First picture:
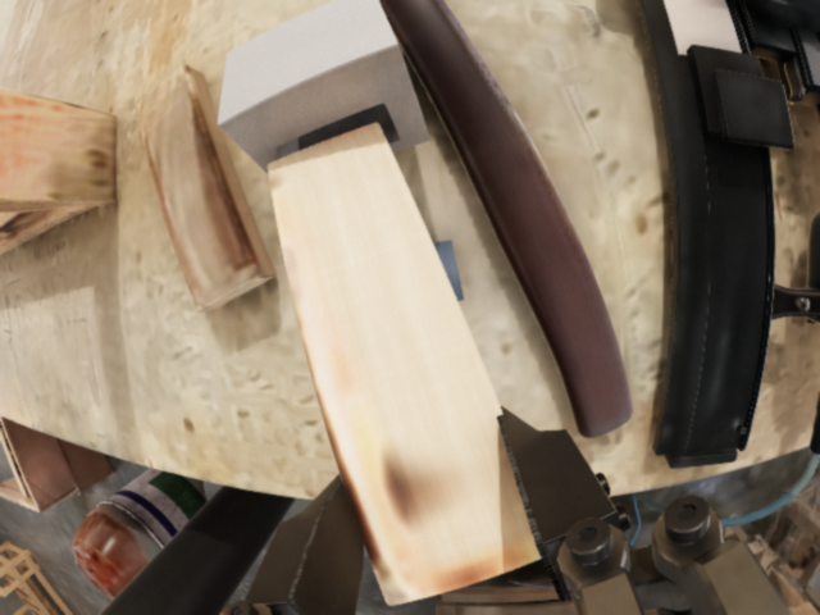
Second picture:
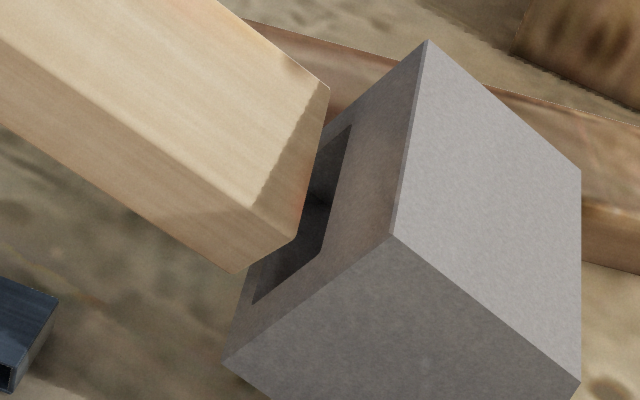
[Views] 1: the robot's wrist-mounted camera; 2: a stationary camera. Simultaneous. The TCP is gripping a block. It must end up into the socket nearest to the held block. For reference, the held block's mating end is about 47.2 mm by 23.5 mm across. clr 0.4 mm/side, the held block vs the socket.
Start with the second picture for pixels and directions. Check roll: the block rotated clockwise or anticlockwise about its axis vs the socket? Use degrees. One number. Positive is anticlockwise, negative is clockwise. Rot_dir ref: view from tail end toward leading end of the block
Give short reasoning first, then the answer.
Across its leading end, its midline runs from (263, 259) to (302, 110)
Matched to the socket, that would run from (273, 253) to (294, 116)
So it's rolled about 8° clockwise
Final answer: -8

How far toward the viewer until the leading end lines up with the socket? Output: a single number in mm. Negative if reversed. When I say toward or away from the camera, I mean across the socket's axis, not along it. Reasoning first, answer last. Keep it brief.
The second picture: leading end at (284, 181), socket at (303, 211)
The first picture: leading end at (329, 159), socket at (339, 142)
Let g be the gap along the axis, d the offset away from the second picture's camera, and s the offset downward in the second picture
s ≈ -2.8 mm
In the second picture it looks 7.8 mm out along the axis: 0.95 g + 0.31 d = 7.8
In the first picture it looks -5.3 mm across the axis (right is positive): -0.6 d + 0.8 s = -5.3
Solving: g = 6.5 mm, d = 5.1 mm
Final answer: 5.1

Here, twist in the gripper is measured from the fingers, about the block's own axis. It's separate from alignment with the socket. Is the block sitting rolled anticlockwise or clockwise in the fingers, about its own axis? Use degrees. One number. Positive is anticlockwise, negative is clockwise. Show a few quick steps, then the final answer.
Across its leading end, its midline runs from (263, 259) to (302, 110)
Square in the fingers, that would run from (274, 253) to (293, 117)
So it's rolled about 9° clockwise
Final answer: -9

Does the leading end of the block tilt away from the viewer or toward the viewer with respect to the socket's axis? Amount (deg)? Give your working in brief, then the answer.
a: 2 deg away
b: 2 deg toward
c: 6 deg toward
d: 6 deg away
If it were straight, the block would be seen about 73° from end-on
It's seen about 67° from end-on
Its tail end leans 73 - 67 = 6° toward the viewer, so its leading end points away from the viewer
Final answer: d

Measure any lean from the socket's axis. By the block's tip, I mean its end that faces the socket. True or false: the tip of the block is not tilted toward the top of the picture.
False

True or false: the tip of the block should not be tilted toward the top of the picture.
True

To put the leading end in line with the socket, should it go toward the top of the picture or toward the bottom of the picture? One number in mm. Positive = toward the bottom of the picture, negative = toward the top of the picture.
2.8

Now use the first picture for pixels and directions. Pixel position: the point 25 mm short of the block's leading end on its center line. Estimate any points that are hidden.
(342, 203)

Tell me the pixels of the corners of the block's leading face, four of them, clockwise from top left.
(265, 163), (378, 120), (387, 158), (287, 196)

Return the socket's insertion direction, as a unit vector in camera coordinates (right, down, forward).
[-0.23, -0.92, 0.30]

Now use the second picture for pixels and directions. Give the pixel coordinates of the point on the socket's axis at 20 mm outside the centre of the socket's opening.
(237, 160)

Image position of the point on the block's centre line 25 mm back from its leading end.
(201, 121)

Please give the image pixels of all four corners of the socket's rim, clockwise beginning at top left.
(289, 175), (352, 122), (320, 253), (250, 307)

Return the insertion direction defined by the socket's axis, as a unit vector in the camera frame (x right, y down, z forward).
[0.75, 0.58, 0.32]

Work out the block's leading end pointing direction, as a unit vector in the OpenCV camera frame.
[0.74, 0.53, 0.42]

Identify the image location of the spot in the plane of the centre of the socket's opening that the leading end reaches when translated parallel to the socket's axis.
(305, 197)

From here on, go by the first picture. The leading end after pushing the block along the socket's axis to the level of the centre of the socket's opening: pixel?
(327, 148)
